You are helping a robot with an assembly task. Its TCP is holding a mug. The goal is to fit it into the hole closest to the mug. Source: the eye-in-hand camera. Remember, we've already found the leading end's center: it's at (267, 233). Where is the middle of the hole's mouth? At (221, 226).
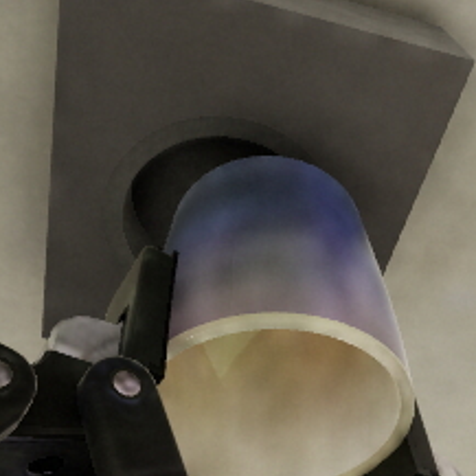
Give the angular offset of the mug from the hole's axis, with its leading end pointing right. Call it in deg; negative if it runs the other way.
1
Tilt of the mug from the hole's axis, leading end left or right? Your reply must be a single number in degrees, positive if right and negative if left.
1
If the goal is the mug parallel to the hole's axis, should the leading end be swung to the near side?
No
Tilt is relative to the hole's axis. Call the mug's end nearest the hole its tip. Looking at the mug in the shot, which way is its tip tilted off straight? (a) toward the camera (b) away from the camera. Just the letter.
a
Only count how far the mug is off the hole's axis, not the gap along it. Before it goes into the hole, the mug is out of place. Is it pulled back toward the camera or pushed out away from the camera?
Pulled back
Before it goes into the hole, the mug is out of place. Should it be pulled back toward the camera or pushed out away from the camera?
Pushed out
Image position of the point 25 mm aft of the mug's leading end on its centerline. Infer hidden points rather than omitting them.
(268, 290)
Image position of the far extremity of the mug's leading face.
(265, 300)
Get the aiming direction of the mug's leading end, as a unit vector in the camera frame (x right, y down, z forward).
[-0.05, -0.63, 0.78]
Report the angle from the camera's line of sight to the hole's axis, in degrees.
32
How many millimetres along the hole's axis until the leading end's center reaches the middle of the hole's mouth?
8.5 mm
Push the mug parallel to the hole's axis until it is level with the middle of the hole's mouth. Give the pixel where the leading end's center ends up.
(266, 218)
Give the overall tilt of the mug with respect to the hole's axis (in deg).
4
